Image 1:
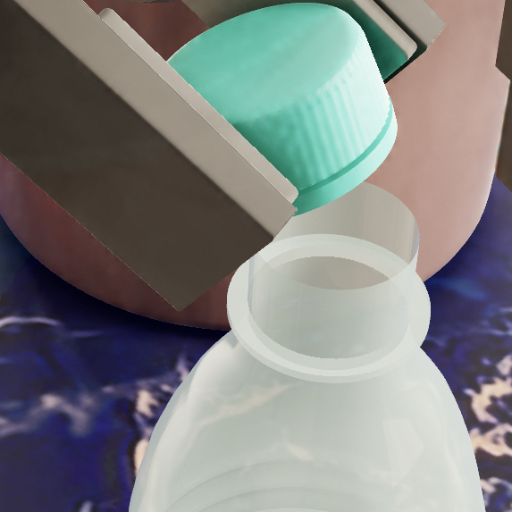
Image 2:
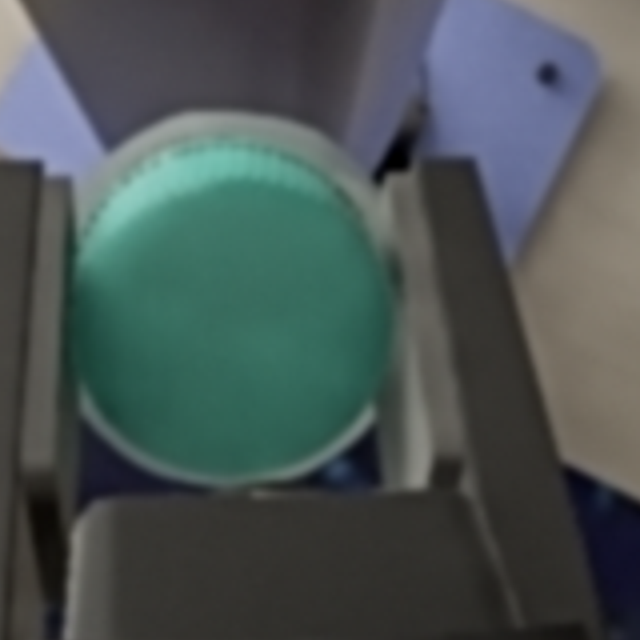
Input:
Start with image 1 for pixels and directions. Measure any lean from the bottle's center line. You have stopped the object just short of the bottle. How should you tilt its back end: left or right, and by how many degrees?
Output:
Right, 21°

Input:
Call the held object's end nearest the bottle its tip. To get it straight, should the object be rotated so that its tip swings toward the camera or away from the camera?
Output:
Away from the camera

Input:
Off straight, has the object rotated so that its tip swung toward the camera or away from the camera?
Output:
Toward the camera

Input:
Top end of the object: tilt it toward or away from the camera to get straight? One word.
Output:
toward

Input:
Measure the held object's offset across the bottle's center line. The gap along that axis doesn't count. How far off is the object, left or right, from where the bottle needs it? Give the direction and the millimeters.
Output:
7.9 mm left

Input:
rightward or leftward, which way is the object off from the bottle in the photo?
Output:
leftward

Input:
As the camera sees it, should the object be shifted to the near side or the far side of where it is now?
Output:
the near side

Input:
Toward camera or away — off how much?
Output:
1.0 mm away from the camera.

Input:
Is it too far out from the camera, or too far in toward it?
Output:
Too far out from the camera, 1.0 mm.
